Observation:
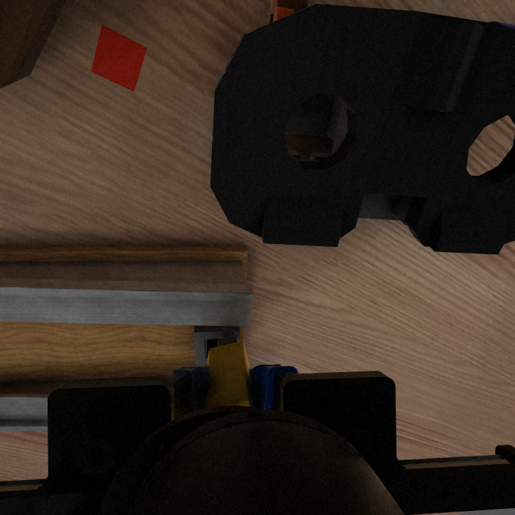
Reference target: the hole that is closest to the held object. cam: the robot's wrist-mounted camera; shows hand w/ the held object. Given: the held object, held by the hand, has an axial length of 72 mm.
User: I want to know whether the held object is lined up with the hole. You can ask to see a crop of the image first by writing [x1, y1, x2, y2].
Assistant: [160, 280, 300, 420]
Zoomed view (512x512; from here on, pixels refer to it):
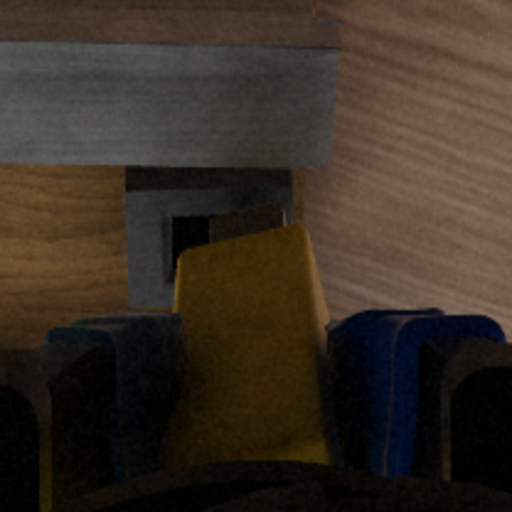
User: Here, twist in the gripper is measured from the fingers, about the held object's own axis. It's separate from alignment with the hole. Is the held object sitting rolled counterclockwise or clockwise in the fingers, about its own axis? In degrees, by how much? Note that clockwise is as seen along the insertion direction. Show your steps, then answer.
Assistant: Across its leading end, its midline runs from [221, 241] to [285, 226]
Square in the fingers, that would run from [220, 235] to [286, 232]
So it's rolled about 12° counterclockwise
=> Counterclockwise, 12 degrees
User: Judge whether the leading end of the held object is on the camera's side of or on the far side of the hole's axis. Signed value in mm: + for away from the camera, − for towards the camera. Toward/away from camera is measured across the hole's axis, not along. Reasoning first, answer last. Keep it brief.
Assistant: Leading end at [253, 233], hole at [209, 249]
Gap along the axis ≈ 4.3 mm
Pushed straight in, it lands at [252, 215]
Its miss has a component of 31.3 px towards the camera
Scale that way ≈ 4.26 px/mm
Offset = 31.3 / 4.26 = 7.3 mm
=> -7.3
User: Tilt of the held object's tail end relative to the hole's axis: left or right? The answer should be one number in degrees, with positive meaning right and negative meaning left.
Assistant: -1
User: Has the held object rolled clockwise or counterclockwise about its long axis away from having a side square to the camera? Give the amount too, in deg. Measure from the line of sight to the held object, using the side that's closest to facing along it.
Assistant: Counterclockwise, 11 degrees
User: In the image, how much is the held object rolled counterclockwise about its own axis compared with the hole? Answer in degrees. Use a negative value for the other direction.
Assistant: 14
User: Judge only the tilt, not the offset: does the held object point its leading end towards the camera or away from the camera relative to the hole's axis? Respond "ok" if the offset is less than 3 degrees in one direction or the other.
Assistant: Away
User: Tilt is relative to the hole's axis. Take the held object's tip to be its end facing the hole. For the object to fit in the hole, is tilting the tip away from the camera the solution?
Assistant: No
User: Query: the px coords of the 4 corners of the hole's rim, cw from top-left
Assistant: [164, 218], [254, 215], [252, 278], [165, 282]
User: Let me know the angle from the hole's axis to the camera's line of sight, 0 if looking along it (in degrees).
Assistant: 46 degrees
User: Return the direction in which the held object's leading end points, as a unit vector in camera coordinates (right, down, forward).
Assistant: [-0.09, -0.23, 0.97]
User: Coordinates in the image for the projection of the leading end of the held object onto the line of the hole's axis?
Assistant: [209, 268]
